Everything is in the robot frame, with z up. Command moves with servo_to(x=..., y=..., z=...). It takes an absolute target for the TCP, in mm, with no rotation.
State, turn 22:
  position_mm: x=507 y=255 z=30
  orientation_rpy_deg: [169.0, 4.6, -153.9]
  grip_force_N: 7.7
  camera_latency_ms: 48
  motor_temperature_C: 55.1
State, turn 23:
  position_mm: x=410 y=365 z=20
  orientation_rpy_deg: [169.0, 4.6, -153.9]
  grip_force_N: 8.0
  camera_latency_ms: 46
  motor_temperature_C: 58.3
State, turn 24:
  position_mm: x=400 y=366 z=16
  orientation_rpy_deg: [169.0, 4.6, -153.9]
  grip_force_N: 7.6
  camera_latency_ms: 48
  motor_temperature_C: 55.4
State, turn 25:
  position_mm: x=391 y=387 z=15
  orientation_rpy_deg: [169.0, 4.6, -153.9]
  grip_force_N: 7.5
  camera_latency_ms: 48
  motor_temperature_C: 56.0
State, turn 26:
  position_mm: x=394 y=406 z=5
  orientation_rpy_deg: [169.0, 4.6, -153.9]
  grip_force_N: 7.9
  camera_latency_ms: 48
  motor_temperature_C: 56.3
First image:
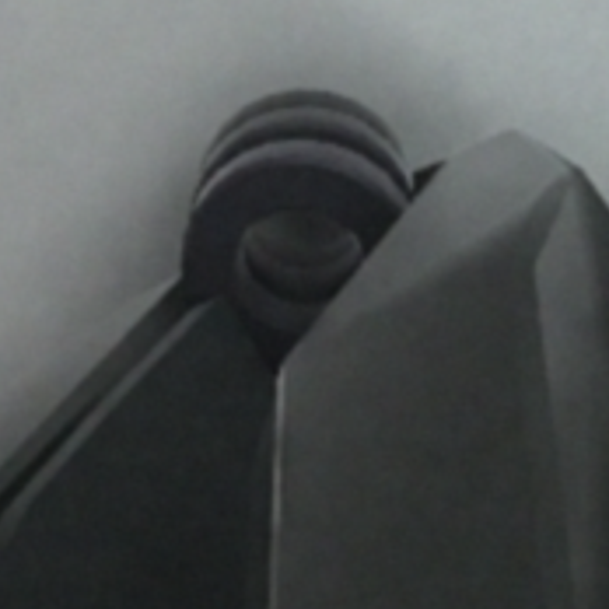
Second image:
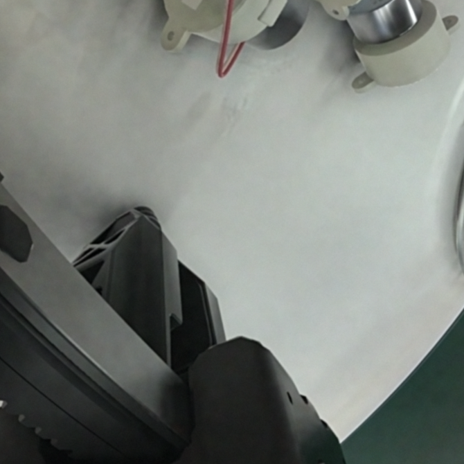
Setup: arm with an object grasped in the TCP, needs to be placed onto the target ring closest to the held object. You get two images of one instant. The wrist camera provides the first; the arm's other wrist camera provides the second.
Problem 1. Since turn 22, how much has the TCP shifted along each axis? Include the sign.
x=-113 y=151 z=-25

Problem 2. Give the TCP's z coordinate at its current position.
5

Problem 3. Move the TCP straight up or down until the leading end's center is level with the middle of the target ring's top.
servo_to(x=394, y=406, z=3)

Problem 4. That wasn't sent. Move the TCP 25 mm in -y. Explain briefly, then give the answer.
Now at x=394 y=406 z=5
Move by x=0 y=-25 z=0
x: 394 + 0 = 394
y: 406 - 25 = 381
z: 5 + 0 = 5
Answer: servo_to(x=394, y=381, z=5)
